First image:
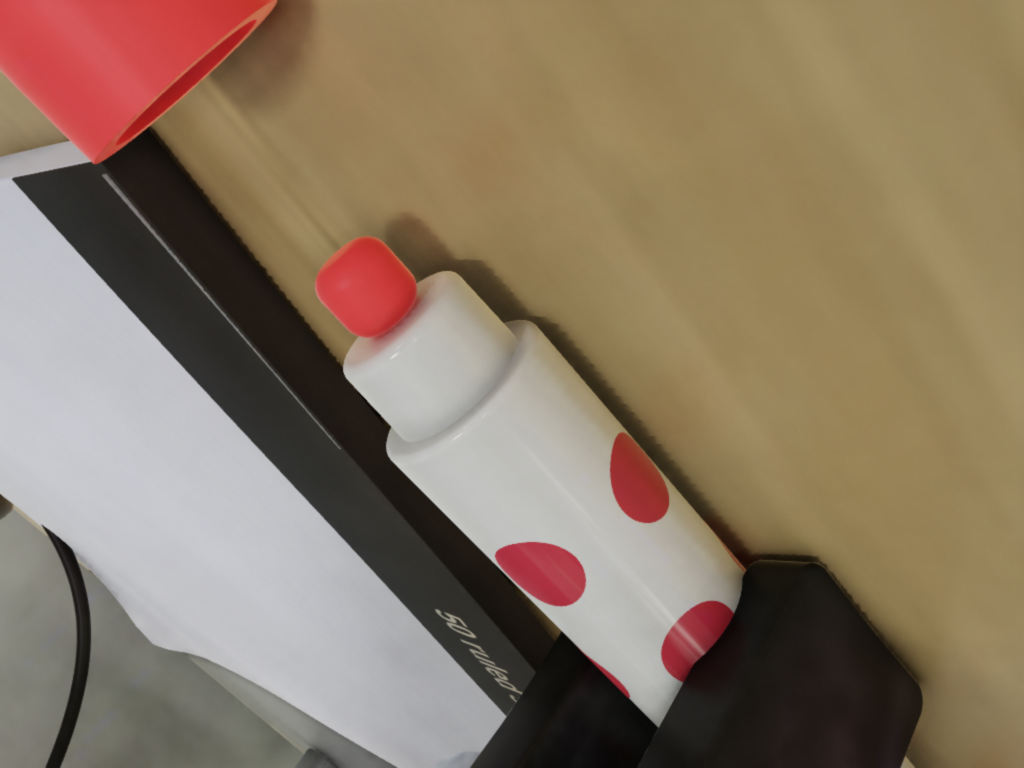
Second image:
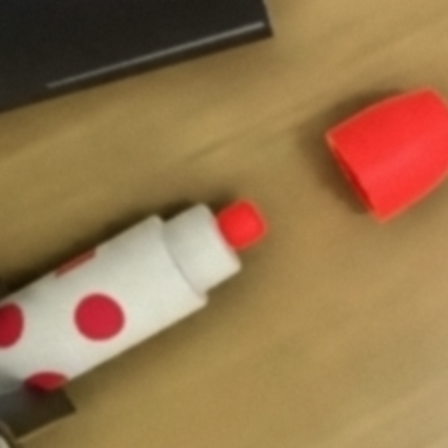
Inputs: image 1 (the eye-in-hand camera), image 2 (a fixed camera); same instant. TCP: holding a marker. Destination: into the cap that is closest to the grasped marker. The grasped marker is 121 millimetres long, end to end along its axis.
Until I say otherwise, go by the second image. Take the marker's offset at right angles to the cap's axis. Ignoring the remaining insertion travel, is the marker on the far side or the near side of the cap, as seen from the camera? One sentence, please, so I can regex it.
It is on the far side.

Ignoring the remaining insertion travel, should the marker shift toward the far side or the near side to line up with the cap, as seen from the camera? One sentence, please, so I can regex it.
It should shift toward the near side.

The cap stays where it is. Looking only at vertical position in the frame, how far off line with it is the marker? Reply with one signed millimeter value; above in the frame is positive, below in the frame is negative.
+3 mm
